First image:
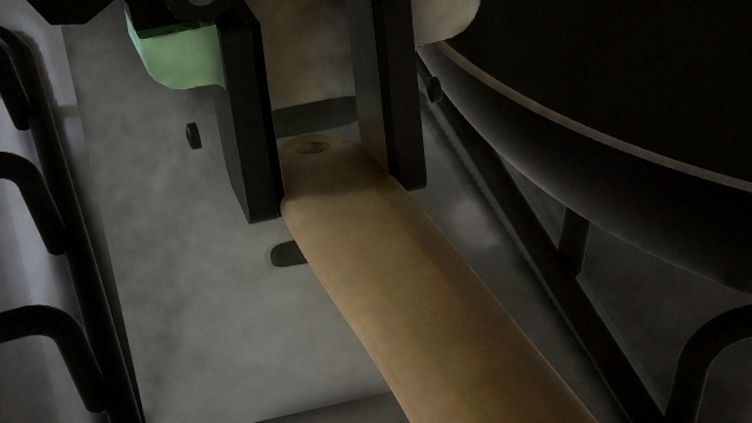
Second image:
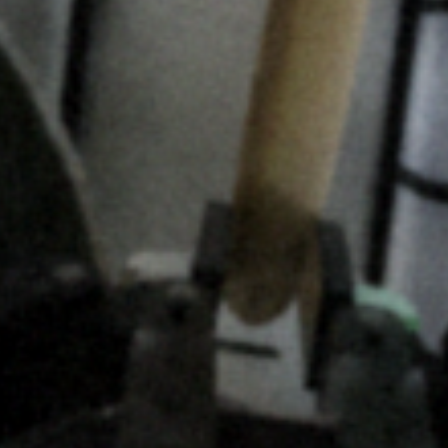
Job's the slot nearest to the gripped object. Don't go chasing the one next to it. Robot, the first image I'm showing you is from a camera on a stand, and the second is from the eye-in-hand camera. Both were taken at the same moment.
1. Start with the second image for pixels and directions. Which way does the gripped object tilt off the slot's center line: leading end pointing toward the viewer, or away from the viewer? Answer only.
Away
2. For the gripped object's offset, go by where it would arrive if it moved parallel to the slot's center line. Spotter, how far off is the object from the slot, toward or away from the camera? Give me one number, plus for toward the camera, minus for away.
-2.0 mm
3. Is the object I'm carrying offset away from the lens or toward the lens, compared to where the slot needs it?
It's offset away from the lens.
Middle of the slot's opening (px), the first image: (309, 117)
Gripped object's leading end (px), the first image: (305, 149)
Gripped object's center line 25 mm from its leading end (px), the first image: (333, 186)
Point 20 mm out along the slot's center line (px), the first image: (334, 180)
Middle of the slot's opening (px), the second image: (236, 347)
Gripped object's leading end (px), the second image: (252, 318)
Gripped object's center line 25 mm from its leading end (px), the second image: (269, 233)
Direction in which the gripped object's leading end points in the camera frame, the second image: [-0.17, 0.90, 0.41]
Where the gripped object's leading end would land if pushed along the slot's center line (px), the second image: (247, 346)
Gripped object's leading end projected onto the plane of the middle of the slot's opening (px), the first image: (297, 128)
